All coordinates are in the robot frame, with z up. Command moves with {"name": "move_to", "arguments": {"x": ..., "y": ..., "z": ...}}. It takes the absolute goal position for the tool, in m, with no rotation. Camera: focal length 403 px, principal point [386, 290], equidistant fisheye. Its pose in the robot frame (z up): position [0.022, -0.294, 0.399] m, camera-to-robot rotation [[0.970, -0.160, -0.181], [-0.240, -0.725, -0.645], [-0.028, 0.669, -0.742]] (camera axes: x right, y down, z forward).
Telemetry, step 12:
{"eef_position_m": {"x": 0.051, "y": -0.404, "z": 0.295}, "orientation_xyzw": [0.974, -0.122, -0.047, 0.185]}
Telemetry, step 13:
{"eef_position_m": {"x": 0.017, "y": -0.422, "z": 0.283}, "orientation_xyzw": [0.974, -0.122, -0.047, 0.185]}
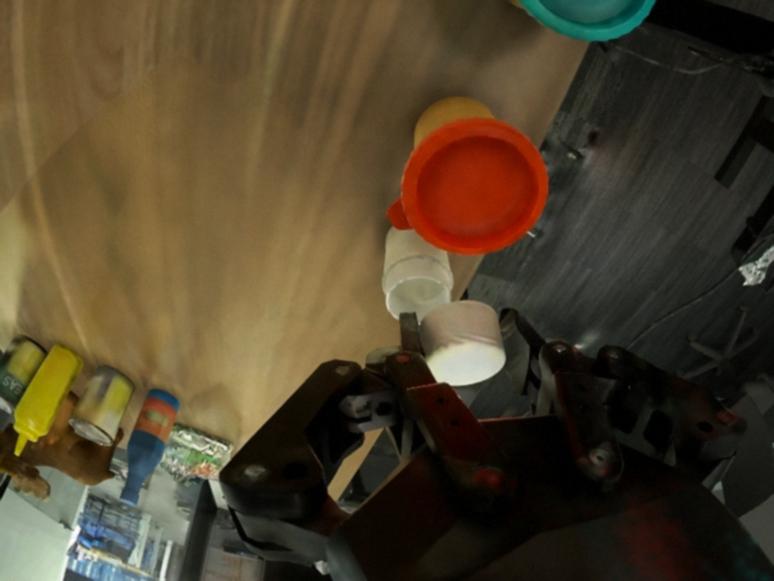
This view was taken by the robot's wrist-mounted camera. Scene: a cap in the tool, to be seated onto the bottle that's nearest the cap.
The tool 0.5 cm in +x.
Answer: {"name": "move_to", "arguments": {"x": 0.022, "y": -0.422, "z": 0.283}}
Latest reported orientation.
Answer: [0.974, -0.122, -0.047, 0.185]
